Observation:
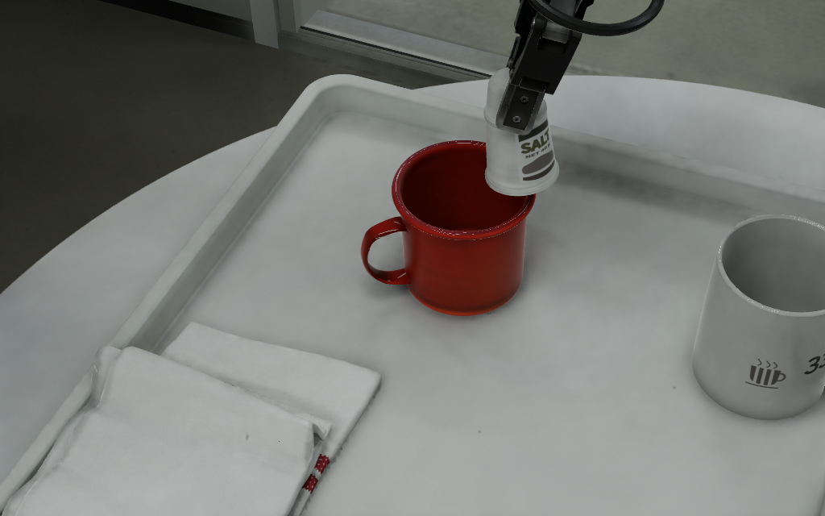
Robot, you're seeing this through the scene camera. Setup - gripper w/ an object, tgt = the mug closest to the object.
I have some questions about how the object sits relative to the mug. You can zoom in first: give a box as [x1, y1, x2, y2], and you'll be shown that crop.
[280, 0, 730, 450]
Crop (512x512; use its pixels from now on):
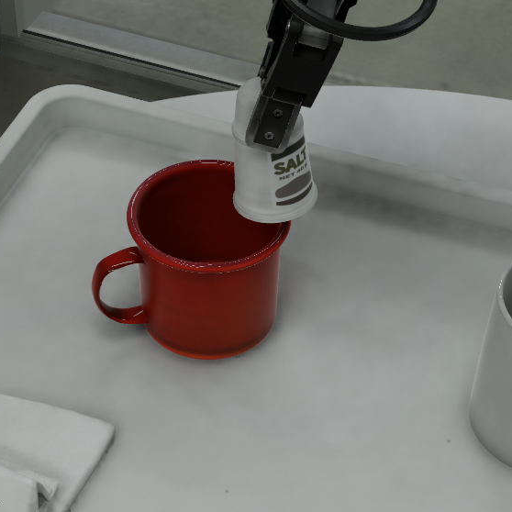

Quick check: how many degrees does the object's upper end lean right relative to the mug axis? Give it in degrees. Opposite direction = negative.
-7

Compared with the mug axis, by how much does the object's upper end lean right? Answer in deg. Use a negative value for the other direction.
-7

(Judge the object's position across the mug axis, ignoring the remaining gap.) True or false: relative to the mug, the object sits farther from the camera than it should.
False

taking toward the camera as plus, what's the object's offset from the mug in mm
+6 mm

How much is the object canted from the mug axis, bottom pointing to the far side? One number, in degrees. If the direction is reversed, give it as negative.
-5

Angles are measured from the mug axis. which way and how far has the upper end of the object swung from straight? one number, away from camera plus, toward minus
+5°
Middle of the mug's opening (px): (209, 211)
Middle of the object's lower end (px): (275, 197)
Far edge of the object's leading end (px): (275, 173)
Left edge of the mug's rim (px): (134, 209)
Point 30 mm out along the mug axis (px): (209, 169)
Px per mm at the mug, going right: 1.8
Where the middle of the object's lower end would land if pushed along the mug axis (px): (274, 219)
